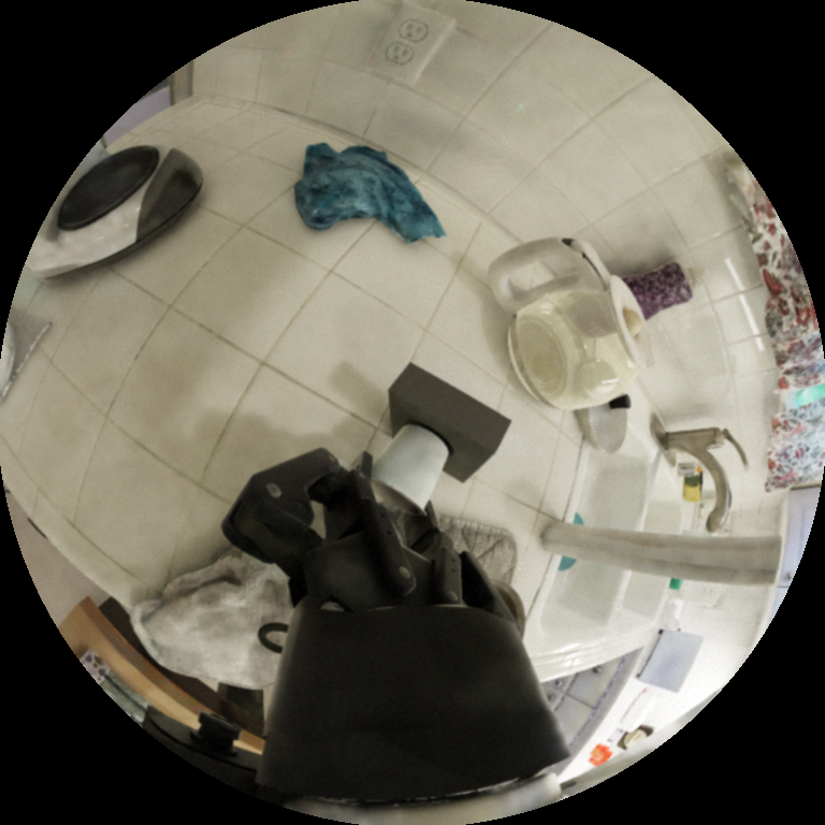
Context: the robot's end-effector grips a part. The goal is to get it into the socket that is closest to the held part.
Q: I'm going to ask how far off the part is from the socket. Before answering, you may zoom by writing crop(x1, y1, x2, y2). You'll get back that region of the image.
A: crop(370, 380, 510, 520)
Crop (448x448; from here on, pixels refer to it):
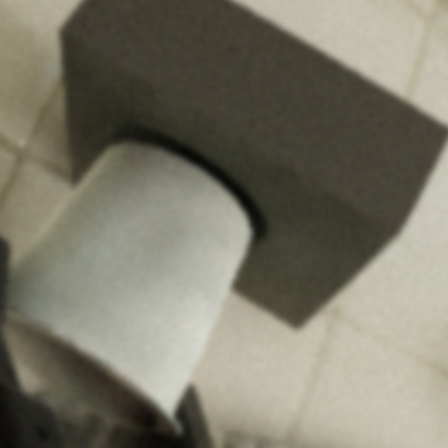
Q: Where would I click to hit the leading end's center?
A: (178, 195)
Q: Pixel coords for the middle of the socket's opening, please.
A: (185, 185)
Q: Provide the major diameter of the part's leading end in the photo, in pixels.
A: 169 px
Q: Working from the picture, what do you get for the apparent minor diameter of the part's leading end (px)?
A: 69 px
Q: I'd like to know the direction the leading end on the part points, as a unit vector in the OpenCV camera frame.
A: [0.50, -0.73, 0.46]
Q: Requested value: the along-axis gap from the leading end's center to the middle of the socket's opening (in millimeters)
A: 2.7 mm
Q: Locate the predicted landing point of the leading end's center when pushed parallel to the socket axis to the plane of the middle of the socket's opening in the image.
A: (185, 185)
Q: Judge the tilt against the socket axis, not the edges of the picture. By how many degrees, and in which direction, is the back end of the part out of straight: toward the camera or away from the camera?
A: 5°, toward the camera
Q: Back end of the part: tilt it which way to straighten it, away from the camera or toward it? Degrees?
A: Away from the camera, 5°
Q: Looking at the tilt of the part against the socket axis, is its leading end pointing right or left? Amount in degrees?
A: Left, 2°
